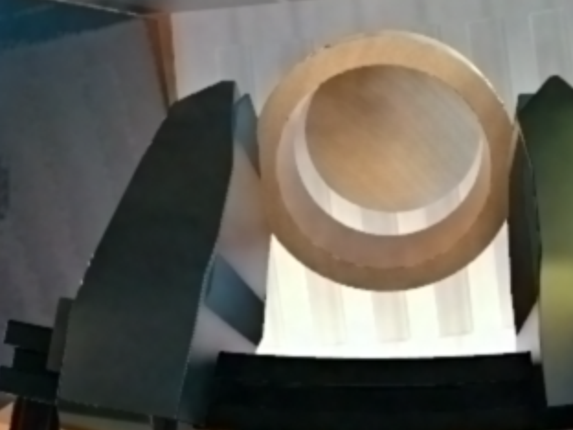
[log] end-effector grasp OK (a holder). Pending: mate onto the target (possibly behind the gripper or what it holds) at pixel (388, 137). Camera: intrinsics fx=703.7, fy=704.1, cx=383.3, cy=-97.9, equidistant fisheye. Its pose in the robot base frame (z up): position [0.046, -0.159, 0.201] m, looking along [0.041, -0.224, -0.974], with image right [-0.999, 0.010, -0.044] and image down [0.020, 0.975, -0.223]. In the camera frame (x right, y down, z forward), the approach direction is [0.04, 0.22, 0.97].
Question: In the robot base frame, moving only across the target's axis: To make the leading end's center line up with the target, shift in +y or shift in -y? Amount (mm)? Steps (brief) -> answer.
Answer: Move right ≈ -1.1 mm, along [-1.00, 0.01, 0.00]
Move down in the image ≈ 1.5 mm, along [0.01, 1.00, 0.00]
y: -1.1 × 0.01 + 1.5 × 1.0 = 1.5 mm
Answer: 1.5 mm +y

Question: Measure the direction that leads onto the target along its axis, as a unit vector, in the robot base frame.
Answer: [0.00, 0.00, -1.00]

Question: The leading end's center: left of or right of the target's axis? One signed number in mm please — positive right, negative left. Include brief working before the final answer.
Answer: Leading end at [387, 147], target at [388, 137]
Gap along the axis ≈ 30.0 mm
Pushed straight on, it lands at [393, 130]
Its miss has a component of 5.0 px right
Scale that way ≈ 4.7 px/mm
Offset = 5.0 / 4.7 = 1.1 mm
Answer: 1.1

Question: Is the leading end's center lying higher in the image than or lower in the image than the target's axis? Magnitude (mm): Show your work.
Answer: Leading end at [387, 147], target at [388, 137]
Gap along the axis ≈ 30.0 mm
Pushed straight on, it lands at [393, 130]
Its miss has a component of 6.9 px up in the image
Scale that way ≈ 4.6 px/mm
Offset = 6.9 / 4.6 = 1.5 mm
Answer: 1.5 mm higher

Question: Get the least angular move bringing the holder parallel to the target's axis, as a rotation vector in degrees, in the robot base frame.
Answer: [6, -1, 0]

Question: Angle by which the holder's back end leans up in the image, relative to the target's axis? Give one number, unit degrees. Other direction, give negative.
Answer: -6

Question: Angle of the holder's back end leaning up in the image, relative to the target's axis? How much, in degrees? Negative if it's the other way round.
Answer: -6

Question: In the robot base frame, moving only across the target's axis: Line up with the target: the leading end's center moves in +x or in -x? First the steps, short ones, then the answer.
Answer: Move right ≈ -1.1 mm, along [-1.00, 0.01, 0.00]
Move down in the image ≈ 1.5 mm, along [0.01, 1.00, 0.00]
x: -1.1 × -1.0 + 1.5 × 0.01 = 1.1 mm
Answer: +x
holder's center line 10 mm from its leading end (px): [384, 161]
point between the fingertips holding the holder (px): [380, 106]
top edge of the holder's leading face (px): [387, 29]
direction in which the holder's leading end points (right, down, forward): [0.05, 0.12, 0.99]
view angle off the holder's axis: 13°
